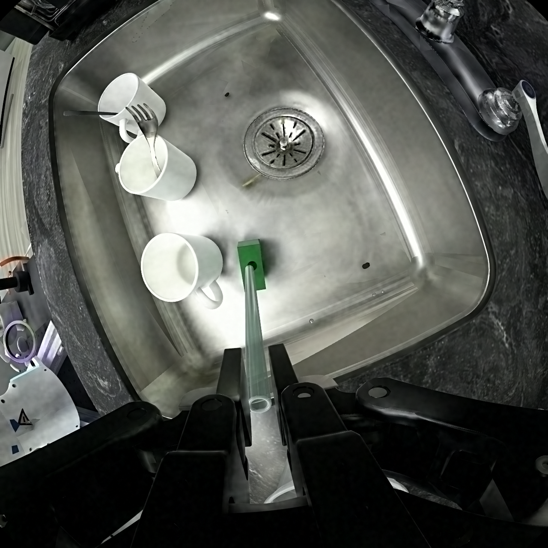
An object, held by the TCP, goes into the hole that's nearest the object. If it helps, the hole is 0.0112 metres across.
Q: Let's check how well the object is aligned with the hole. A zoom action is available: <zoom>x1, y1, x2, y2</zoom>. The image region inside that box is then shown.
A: <zoom>220, 230, 320, 330</zoom>
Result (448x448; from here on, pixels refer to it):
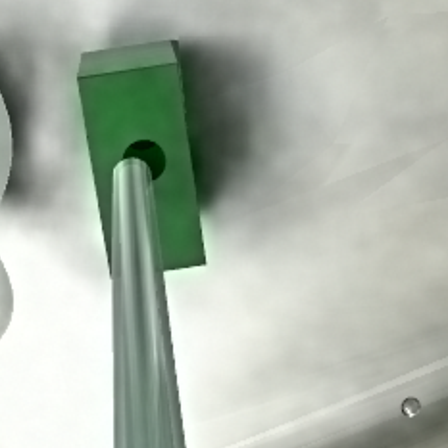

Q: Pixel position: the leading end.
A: [132, 176]

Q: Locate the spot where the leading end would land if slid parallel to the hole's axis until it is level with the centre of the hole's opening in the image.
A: [131, 172]

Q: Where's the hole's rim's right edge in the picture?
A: [166, 160]

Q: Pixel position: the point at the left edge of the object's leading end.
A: [112, 177]

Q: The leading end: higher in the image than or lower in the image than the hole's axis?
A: lower

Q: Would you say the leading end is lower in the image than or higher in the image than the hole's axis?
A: lower

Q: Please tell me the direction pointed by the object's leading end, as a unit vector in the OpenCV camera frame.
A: [-0.11, -0.27, 0.96]

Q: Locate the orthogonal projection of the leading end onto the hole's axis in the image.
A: [144, 165]

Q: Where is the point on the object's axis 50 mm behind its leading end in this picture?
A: [135, 237]

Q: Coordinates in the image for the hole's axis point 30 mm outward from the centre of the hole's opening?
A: [147, 192]

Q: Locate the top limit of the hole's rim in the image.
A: [143, 139]
